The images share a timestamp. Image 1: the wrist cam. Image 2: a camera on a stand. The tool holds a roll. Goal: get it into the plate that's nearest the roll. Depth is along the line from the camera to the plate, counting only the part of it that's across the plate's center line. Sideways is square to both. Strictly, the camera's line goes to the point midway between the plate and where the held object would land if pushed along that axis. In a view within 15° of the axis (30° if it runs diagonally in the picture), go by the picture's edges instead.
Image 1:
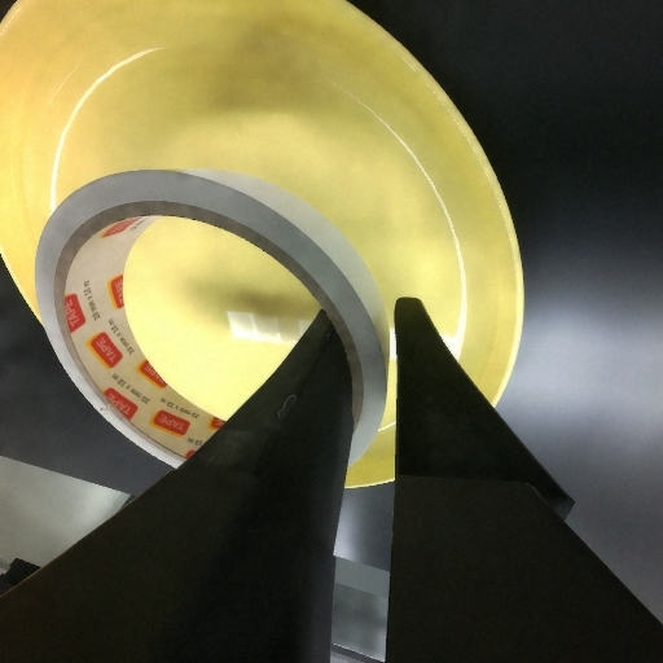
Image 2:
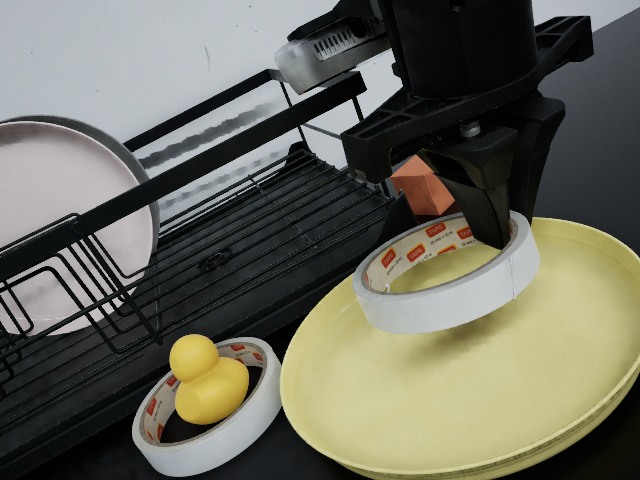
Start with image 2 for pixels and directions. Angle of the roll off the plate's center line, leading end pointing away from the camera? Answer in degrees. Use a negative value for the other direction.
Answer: -6

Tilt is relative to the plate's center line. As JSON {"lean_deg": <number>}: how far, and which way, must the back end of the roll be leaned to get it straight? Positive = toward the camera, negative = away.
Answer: {"lean_deg": 6}

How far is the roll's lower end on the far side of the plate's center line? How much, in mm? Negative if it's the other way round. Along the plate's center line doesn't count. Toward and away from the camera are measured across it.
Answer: 12.6

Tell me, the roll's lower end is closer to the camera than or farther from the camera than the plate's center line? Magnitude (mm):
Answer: Farther, 12.6 mm

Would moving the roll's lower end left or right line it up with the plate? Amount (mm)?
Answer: Left, 8.0 mm

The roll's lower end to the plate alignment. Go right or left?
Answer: Left
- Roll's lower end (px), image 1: (237, 342)
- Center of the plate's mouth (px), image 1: (228, 341)
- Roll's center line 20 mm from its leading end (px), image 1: (199, 382)
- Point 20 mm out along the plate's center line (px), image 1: (194, 380)
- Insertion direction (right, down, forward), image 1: [0.25, -0.56, 0.79]
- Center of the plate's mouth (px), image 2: (445, 317)
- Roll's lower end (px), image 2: (449, 282)
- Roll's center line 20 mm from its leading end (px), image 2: (435, 248)
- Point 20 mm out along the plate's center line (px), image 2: (432, 285)
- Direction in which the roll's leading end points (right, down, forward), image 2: [0.40, 0.87, 0.29]
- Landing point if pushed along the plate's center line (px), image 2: (455, 298)
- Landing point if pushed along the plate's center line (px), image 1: (253, 323)

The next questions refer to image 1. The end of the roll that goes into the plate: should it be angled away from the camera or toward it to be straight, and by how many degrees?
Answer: Toward the camera, 6°

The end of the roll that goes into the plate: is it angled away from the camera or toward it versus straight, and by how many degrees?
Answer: Away from the camera, 6°

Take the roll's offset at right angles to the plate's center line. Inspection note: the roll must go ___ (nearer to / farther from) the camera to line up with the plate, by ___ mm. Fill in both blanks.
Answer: Farther from, 14.8 mm

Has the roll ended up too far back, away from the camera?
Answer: No
